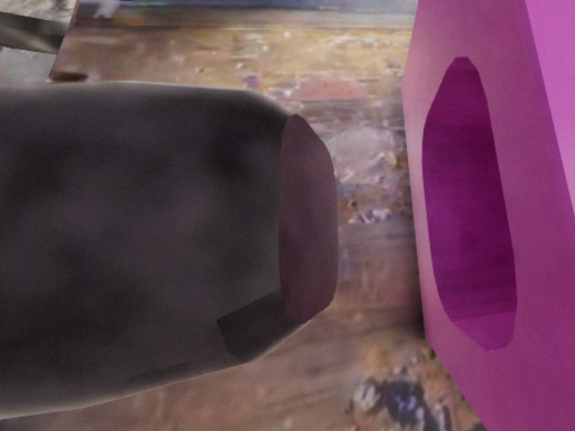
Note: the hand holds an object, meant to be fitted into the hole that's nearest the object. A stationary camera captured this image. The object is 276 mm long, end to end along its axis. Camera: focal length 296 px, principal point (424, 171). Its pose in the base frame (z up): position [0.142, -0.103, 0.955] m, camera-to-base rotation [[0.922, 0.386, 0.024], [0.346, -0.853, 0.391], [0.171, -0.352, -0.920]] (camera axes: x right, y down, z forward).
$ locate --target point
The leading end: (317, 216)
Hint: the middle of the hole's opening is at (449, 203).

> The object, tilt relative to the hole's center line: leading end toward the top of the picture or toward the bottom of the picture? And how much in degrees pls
up, 1 degree

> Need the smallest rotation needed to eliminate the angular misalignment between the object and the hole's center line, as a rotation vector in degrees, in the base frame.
[-3, 7, 1]

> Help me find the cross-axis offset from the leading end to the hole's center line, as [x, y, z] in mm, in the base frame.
[-0.4, 0.7, -0.7]

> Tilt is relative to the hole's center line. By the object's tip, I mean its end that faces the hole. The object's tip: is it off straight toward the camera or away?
Toward, by 7°.

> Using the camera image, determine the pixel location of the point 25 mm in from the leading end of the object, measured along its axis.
(205, 227)

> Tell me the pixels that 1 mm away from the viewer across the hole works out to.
1.1

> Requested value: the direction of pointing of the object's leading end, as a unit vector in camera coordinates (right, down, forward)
[0.99, -0.09, 0.08]

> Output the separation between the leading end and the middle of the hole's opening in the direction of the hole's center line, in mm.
33 mm

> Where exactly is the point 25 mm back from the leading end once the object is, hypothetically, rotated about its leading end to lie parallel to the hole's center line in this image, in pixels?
(196, 226)

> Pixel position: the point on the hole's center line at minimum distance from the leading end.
(317, 213)

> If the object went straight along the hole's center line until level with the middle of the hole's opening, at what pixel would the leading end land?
(450, 205)
